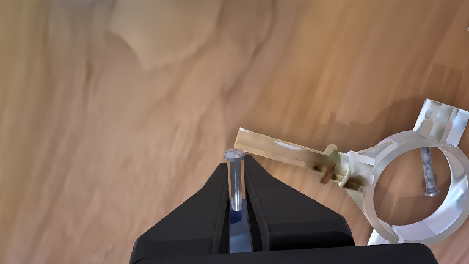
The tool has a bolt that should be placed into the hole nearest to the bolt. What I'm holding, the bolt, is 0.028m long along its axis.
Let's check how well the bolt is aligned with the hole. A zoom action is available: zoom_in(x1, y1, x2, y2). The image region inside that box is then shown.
zoom_in(190, 140, 300, 250)
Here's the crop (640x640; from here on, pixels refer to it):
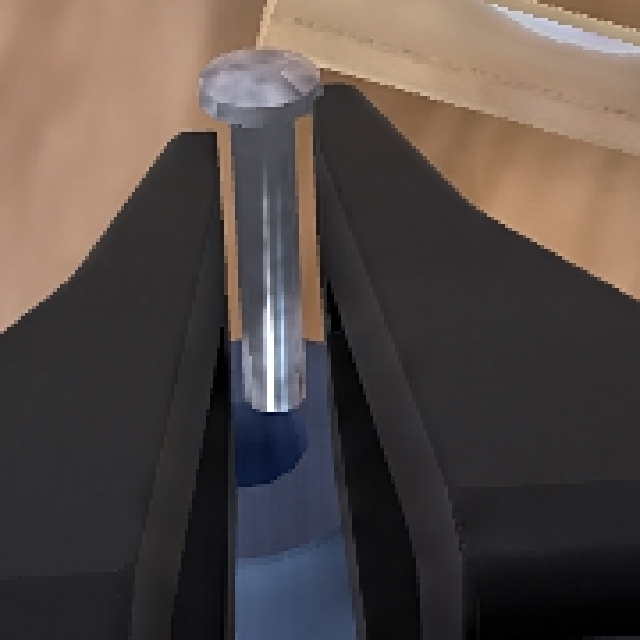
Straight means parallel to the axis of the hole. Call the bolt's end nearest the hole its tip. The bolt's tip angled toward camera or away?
toward
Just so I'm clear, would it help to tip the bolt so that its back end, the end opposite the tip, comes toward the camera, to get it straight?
Yes
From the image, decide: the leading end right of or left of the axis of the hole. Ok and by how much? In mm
right, 3 mm
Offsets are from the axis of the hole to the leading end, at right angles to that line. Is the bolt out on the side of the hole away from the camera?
No
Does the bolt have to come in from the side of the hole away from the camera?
No
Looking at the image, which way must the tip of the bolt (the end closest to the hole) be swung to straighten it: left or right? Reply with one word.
right
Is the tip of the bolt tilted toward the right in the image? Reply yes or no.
no
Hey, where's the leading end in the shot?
(275, 393)
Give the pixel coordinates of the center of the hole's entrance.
(251, 442)
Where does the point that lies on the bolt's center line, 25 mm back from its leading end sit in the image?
(260, 96)
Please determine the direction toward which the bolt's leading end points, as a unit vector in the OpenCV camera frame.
[0.04, 0.89, 0.45]
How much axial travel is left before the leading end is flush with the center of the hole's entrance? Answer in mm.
9 mm
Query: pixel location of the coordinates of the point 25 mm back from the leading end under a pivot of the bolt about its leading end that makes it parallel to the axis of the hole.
(213, 136)
